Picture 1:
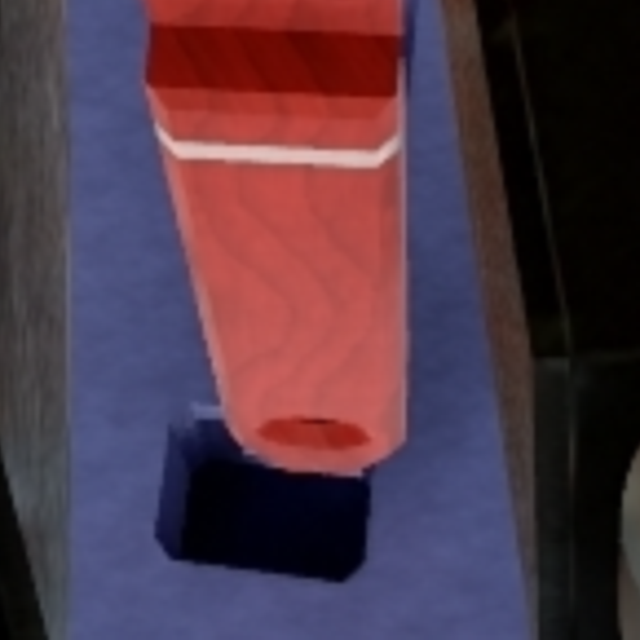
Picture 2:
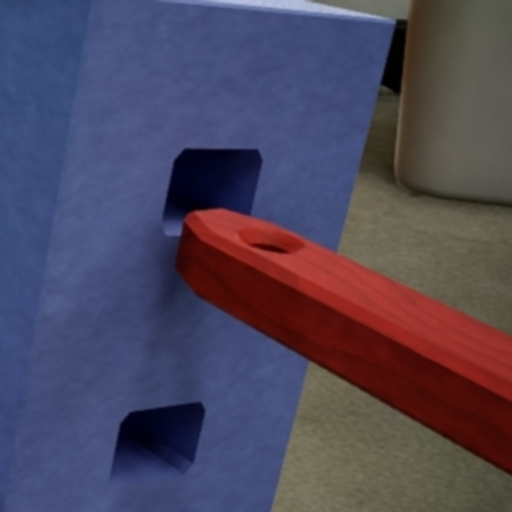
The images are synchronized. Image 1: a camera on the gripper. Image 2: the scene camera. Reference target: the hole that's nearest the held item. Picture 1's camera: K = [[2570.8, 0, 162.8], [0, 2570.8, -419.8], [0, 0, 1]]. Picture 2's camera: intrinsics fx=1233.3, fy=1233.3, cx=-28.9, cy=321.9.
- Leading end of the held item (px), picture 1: (321, 417)
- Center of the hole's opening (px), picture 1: (265, 491)
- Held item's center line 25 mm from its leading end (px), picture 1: (313, 349)
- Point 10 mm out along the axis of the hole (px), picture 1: (260, 472)
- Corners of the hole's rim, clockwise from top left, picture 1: (172, 400), (377, 426), (362, 585), (151, 557)
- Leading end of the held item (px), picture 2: (195, 238)
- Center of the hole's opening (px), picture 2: (212, 192)
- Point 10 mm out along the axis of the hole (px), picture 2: (251, 208)
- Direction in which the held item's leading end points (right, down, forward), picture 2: [-0.54, -0.40, 0.74]
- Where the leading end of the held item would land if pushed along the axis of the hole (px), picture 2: (183, 233)
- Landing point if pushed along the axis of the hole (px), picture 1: (322, 424)
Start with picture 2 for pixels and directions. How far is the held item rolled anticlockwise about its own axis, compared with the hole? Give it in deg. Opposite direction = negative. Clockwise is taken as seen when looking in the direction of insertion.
3
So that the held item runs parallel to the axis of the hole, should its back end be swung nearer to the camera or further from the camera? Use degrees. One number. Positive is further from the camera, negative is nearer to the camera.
-1
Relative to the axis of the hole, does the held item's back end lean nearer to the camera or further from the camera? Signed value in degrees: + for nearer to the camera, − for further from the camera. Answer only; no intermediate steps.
-1
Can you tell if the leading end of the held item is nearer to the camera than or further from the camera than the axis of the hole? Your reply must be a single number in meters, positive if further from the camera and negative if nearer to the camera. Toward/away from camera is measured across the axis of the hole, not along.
-0.0027
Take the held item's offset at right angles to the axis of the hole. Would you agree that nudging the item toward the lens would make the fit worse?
Yes
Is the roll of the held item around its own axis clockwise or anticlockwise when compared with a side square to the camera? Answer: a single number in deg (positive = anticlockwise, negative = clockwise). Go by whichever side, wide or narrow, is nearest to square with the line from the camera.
25
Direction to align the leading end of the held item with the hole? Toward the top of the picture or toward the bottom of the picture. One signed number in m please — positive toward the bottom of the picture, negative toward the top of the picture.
-0.0088
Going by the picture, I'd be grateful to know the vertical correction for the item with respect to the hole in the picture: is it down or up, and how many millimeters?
Up, 8.8 mm
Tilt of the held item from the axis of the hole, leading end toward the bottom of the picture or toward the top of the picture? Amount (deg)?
2 degrees up
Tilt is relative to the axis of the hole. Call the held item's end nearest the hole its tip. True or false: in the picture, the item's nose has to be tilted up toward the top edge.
False
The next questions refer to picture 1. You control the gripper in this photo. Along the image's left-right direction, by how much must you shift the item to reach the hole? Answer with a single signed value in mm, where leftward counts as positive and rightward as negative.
+6.2 mm
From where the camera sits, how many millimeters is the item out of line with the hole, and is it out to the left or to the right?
6.2 mm, to the right
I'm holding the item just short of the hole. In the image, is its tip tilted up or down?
Down
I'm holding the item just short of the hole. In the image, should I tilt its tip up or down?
Up
